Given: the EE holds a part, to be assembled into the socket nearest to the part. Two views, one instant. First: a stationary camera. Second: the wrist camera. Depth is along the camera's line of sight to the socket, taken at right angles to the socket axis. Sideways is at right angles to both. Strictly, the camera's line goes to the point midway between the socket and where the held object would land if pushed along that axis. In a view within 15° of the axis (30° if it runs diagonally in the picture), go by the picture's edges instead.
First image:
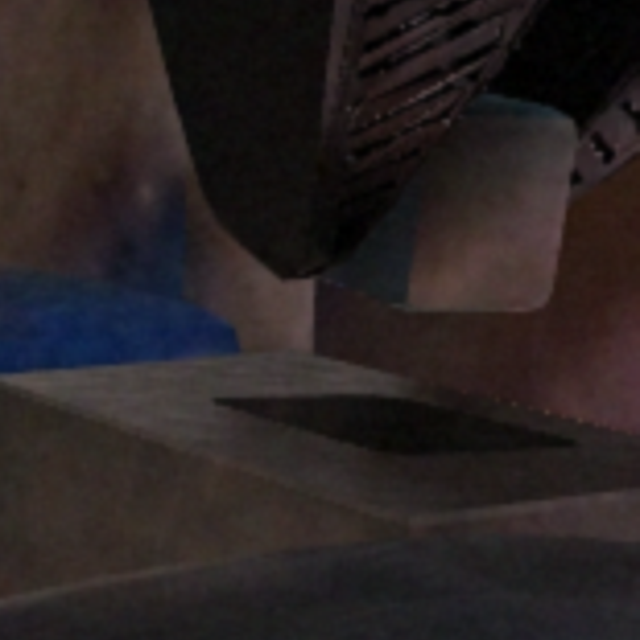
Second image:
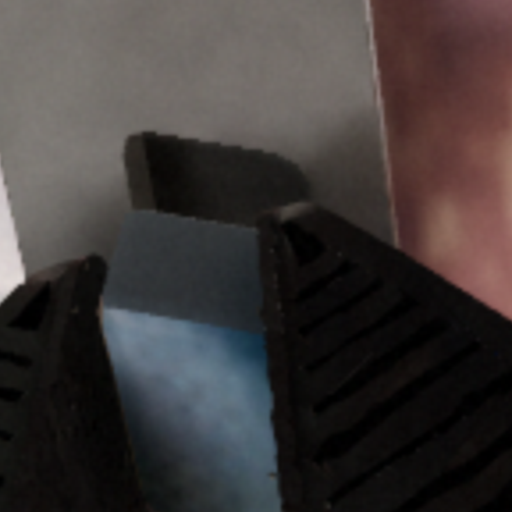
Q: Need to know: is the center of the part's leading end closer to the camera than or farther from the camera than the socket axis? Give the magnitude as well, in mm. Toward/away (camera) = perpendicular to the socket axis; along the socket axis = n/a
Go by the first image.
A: 0 mm
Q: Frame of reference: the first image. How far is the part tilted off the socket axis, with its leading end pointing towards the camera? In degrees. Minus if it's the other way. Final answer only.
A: -4.4
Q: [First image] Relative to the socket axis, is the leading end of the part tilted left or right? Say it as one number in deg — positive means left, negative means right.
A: 5.1
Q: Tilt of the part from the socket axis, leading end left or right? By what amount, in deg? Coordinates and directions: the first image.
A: 5.1 degrees left
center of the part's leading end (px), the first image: [392, 286]
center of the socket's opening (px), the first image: [386, 420]
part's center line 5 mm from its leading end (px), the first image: [401, 225]
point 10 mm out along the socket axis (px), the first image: [392, 297]
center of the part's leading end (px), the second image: [221, 307]
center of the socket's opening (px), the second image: [233, 256]
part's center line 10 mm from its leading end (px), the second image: [212, 378]
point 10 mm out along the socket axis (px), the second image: [222, 302]
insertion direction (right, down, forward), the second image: [0.11, -0.31, 0.94]
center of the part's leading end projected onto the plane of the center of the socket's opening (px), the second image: [233, 256]
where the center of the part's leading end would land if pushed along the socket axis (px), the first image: [387, 420]
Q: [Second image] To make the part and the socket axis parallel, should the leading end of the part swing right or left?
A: right
